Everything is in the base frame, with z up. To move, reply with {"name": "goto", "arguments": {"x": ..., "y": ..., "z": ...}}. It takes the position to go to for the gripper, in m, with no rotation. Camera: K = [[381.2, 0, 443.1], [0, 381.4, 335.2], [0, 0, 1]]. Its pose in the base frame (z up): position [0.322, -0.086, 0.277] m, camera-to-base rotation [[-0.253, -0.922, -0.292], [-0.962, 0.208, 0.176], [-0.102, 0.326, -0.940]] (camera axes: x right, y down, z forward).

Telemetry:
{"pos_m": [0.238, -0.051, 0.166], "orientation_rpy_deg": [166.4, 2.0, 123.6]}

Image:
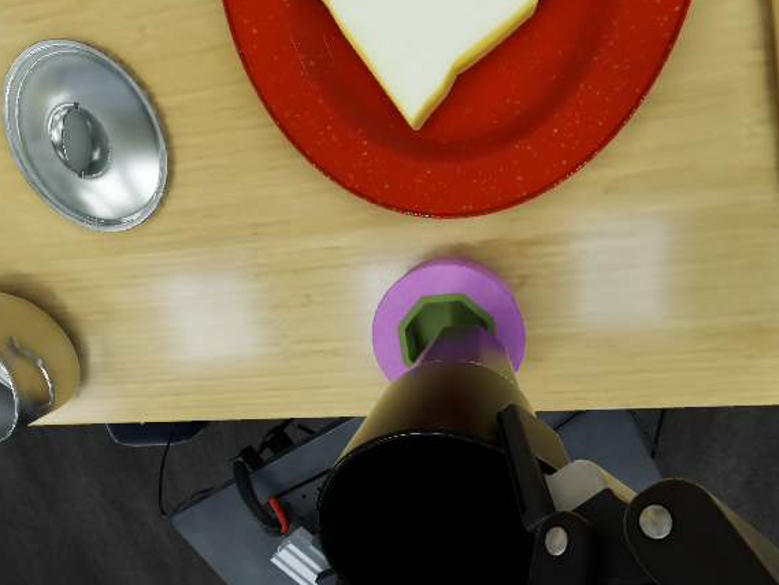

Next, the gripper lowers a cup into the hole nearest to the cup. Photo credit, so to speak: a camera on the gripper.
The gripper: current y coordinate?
-0.051
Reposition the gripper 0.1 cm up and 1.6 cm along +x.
{"name": "goto", "arguments": {"x": 0.254, "y": -0.051, "z": 0.167}}
